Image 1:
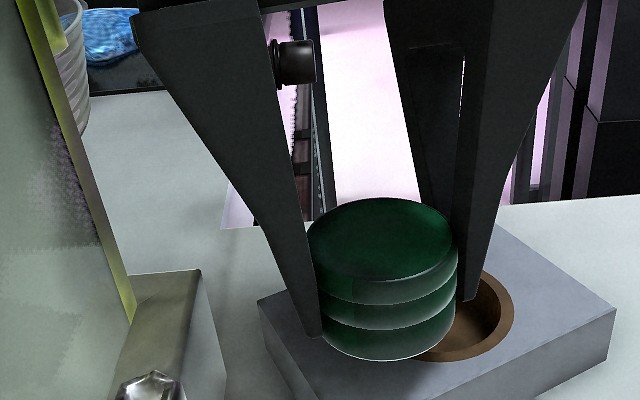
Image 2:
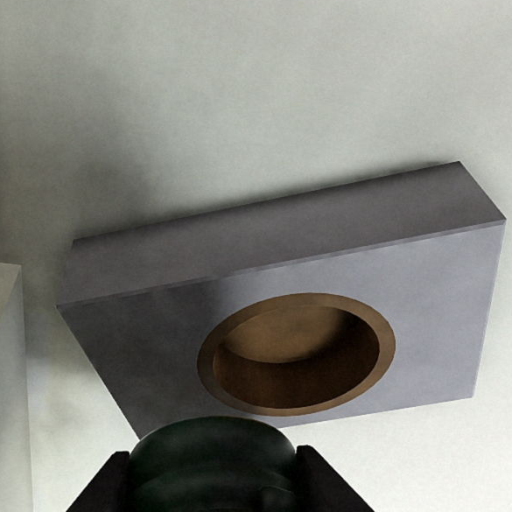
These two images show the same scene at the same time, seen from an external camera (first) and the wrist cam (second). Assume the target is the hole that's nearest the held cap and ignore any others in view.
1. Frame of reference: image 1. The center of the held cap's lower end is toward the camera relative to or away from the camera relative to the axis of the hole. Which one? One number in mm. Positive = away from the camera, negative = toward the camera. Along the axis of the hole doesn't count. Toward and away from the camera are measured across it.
-18.1
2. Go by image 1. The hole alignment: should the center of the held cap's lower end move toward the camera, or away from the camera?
away
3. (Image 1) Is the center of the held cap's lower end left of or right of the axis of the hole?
left
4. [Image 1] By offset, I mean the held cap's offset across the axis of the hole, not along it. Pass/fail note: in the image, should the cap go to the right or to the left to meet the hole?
To the right
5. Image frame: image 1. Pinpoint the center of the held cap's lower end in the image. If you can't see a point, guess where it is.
(382, 310)
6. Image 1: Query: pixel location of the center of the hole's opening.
(434, 304)
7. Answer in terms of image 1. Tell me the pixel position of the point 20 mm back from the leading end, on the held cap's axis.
(379, 243)
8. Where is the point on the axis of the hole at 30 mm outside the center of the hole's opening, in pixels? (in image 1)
(434, 214)
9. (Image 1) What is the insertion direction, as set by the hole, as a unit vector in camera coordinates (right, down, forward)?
[0.09, 0.85, 0.52]
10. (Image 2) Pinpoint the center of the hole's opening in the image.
(295, 362)
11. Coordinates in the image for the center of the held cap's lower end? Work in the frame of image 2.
(212, 460)
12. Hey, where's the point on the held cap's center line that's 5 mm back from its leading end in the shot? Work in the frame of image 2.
(213, 484)
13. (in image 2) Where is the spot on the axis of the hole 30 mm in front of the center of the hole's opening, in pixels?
(325, 509)
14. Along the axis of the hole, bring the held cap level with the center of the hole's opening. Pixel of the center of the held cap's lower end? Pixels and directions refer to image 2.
(209, 398)
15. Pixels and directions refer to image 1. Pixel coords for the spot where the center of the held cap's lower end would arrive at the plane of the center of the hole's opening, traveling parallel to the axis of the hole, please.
(385, 352)
